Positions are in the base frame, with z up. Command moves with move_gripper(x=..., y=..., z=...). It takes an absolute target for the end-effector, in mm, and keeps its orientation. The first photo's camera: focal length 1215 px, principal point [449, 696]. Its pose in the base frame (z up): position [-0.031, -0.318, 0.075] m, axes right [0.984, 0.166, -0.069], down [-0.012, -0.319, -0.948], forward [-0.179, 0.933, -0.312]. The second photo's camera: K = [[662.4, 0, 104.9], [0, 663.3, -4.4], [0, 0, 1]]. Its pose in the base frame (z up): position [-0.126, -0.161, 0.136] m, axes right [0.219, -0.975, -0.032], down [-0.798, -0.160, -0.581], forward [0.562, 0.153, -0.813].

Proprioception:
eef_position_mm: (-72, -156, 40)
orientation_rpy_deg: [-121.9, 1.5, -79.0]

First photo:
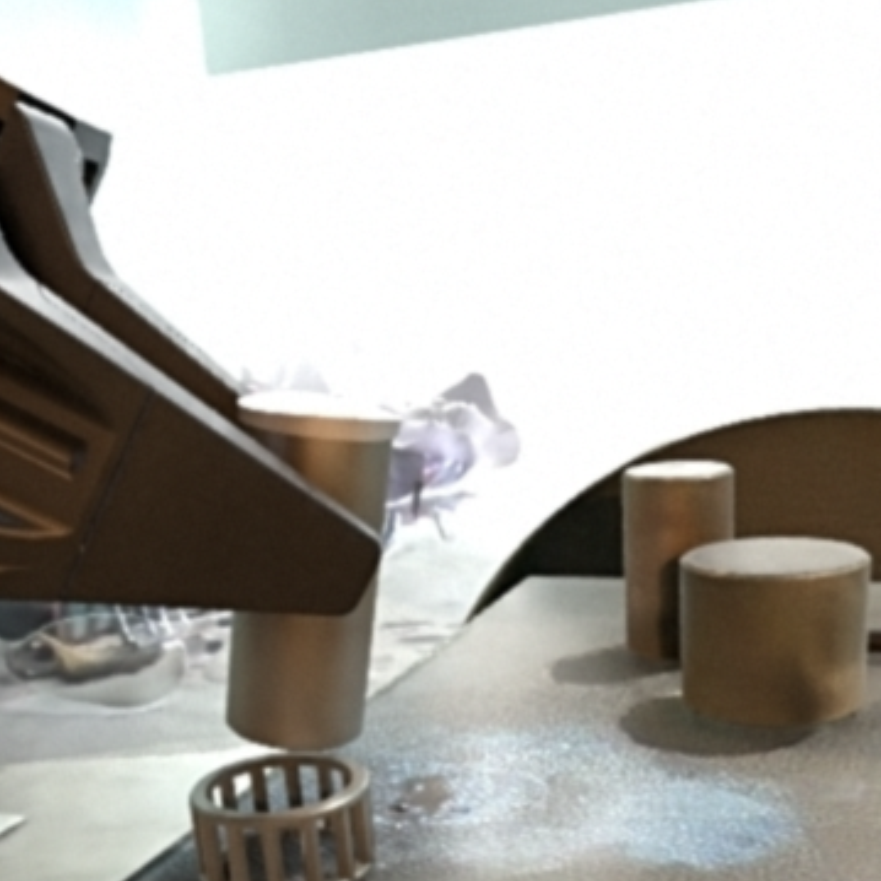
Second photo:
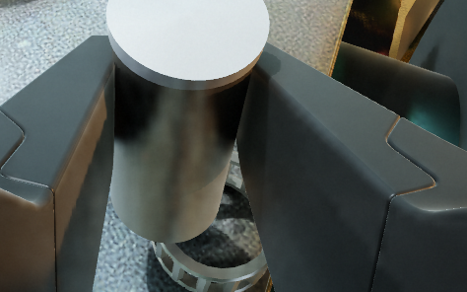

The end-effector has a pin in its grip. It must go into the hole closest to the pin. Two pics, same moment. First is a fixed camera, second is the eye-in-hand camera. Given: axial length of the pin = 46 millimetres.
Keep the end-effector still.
move_gripper(x=-72, y=-156, z=40)
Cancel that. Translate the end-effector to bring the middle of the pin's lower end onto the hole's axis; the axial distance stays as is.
move_gripper(x=-72, y=-166, z=40)
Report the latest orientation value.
[-121.9, 1.5, -79.0]
